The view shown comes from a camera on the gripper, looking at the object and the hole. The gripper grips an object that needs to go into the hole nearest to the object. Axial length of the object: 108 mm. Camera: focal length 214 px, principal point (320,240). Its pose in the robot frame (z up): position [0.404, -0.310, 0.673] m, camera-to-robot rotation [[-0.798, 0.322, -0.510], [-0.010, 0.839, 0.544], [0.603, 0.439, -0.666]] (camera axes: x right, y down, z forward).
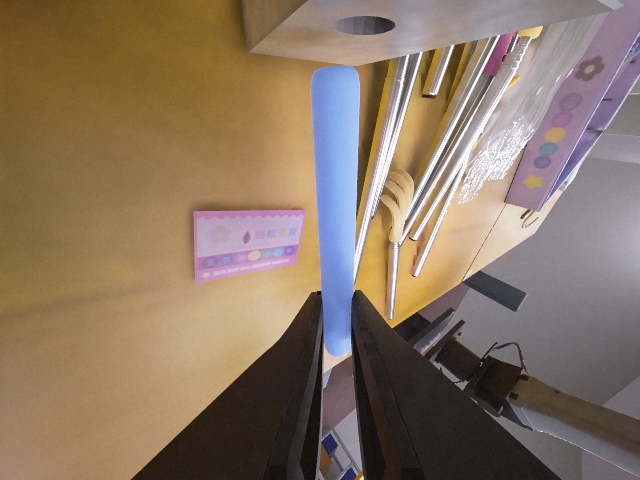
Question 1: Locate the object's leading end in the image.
(334,71)
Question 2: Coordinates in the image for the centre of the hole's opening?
(364,26)
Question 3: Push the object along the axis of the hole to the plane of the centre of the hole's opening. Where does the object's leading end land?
(336,28)
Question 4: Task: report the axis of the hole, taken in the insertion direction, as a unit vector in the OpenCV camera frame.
[0.03, -0.85, -0.53]
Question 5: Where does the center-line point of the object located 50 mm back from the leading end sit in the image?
(336,244)
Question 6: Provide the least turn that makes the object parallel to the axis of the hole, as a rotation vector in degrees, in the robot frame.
[-6, 0, -1]
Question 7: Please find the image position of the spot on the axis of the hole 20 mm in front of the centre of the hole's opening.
(353,127)
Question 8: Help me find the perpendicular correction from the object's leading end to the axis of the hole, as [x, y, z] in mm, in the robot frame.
[-3.3, 0.1, 5.5]
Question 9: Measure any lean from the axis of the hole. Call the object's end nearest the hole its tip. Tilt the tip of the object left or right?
Right
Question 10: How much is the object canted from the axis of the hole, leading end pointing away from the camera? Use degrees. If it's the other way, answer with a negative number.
4
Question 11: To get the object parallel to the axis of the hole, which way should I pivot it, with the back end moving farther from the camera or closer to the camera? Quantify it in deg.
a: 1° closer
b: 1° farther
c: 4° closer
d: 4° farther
d
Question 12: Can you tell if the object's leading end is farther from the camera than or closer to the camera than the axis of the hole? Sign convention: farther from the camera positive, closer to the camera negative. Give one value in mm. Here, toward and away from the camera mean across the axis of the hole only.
1.8
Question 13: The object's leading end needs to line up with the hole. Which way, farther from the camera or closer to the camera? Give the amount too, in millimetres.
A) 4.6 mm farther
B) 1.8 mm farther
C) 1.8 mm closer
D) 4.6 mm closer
C
